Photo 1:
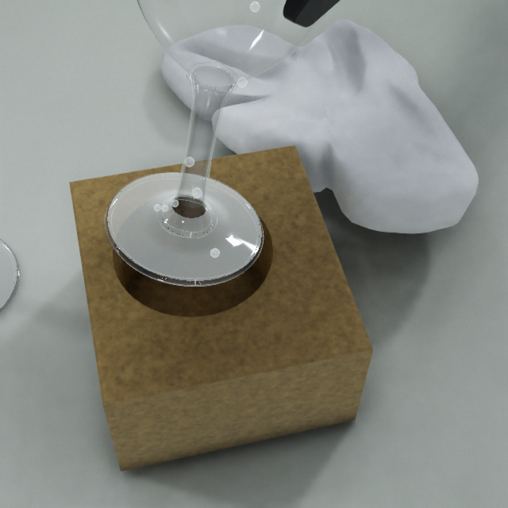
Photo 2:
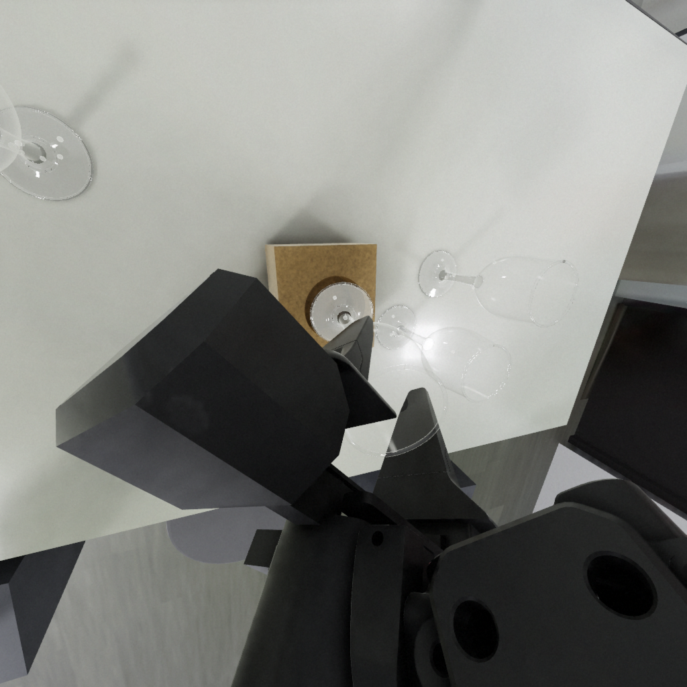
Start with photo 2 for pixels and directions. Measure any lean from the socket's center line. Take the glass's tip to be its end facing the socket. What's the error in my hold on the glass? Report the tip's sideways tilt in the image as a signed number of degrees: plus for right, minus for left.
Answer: 12°
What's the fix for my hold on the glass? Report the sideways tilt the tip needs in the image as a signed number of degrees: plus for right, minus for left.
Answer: -12°
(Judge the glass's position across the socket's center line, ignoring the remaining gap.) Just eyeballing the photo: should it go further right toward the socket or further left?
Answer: It should go further left.
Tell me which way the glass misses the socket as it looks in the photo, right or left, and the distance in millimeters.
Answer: Right, 2 millimeters
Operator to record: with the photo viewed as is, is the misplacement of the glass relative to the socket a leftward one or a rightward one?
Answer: Rightward
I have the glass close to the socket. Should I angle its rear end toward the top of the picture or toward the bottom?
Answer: Top
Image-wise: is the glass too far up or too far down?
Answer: Too far down
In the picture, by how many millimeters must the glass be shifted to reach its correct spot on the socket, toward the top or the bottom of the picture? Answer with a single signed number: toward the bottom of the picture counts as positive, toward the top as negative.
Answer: -3 mm
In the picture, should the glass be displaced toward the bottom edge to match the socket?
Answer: No
